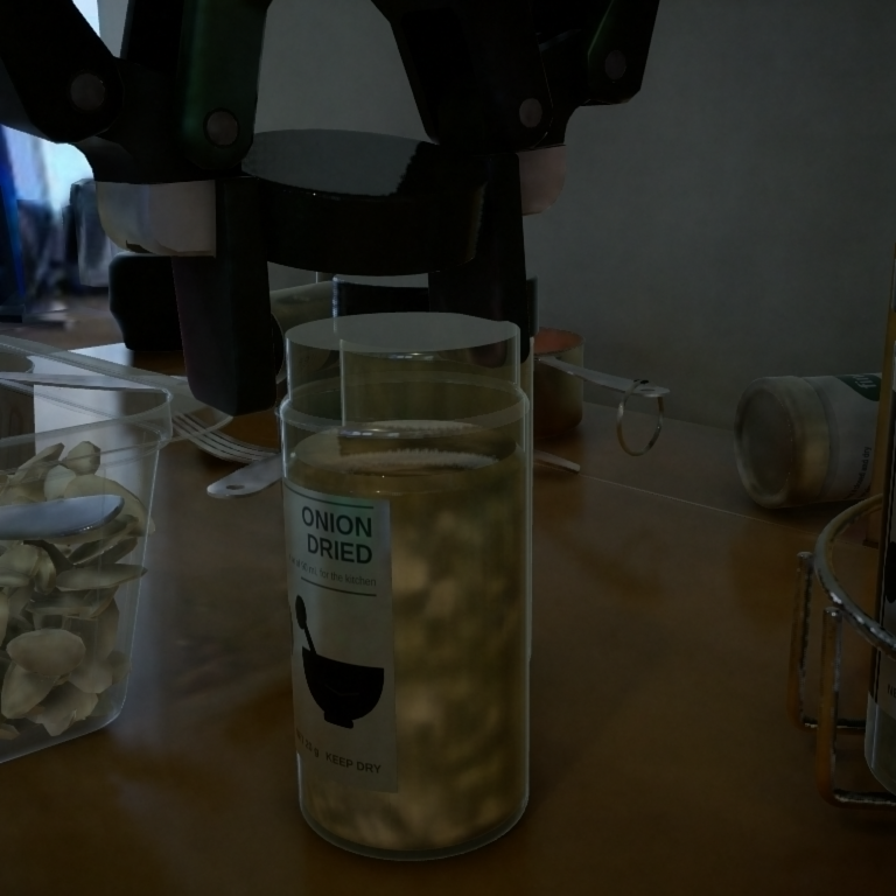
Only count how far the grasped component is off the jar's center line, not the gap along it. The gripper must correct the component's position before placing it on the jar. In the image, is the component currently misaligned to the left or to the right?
To the left
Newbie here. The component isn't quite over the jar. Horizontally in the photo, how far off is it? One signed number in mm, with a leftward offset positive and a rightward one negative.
+8.6 mm
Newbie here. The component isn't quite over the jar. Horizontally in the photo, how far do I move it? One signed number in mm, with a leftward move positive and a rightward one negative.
-8.6 mm
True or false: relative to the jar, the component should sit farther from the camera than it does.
False
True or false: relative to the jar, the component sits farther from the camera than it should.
True
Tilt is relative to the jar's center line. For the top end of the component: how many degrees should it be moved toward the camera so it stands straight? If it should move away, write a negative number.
-12°
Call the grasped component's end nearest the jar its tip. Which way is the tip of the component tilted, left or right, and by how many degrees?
Left, 5 degrees
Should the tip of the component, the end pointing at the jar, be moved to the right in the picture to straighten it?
Yes
